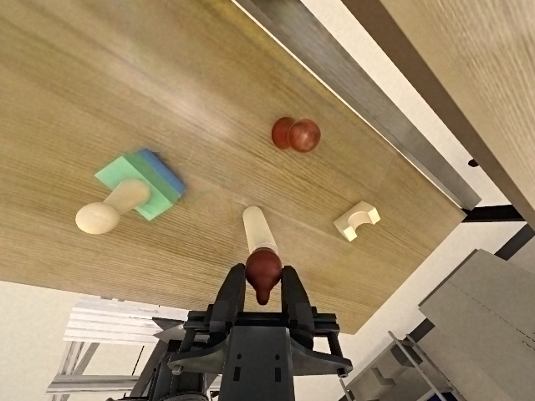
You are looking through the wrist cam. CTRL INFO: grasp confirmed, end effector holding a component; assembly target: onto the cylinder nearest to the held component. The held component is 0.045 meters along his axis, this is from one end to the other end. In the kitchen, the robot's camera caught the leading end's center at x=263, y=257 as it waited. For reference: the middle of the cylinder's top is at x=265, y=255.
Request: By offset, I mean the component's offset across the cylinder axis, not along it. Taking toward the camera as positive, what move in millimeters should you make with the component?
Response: -8.5 mm
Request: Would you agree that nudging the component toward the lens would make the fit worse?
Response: Yes
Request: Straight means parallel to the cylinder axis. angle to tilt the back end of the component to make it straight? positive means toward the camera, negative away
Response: -3.3°
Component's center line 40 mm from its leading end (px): x=262, y=296
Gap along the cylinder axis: 12.4 mm
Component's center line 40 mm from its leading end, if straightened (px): x=274, y=295
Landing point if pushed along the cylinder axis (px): x=261, y=249
